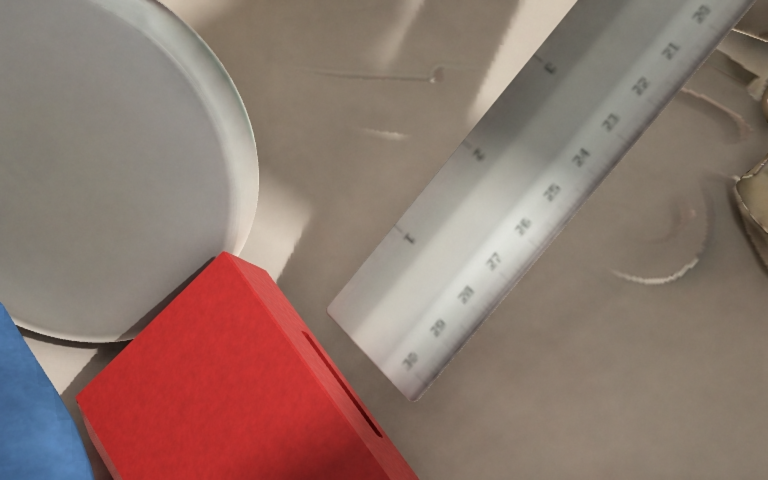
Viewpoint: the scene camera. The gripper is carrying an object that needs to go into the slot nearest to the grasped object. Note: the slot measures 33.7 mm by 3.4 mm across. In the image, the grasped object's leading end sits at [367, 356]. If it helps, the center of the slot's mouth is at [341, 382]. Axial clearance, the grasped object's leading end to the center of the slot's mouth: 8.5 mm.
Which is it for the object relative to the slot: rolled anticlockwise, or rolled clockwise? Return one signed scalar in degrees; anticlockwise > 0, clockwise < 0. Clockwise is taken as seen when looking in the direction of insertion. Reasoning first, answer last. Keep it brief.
Across its leading end, its midline runs from [324, 311] to [413, 404]
Matched to the slot, that would run from [326, 312] to [412, 403]
So it's rolled about 2° anticlockwise
Answer: 2
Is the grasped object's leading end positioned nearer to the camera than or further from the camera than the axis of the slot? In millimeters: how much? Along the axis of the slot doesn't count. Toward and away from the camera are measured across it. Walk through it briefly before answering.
Leading end at [367, 356], slot at [341, 382]
Gap along the axis ≈ 8.5 mm
Pushed straight in, it lands at [342, 380]
Its miss has a component of 2.2 px further from the camera
Scale that way ≈ 1.07 px/mm
Offset = 2.2 / 1.07 = 2.1 mm
Answer: 2.1 mm further
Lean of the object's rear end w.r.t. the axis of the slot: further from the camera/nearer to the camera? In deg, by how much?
1° nearer
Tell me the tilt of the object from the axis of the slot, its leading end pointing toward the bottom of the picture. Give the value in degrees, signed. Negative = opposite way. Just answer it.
7
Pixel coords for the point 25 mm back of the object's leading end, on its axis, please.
[435, 275]
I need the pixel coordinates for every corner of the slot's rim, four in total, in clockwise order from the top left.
[300, 329], [306, 332], [384, 438], [377, 436]
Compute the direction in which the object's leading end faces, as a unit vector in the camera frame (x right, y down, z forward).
[-0.63, 0.77, 0.15]
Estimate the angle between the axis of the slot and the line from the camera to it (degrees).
76
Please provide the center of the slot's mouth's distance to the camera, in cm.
27.9 cm
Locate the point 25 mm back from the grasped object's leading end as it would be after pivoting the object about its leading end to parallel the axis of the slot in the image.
[444, 283]
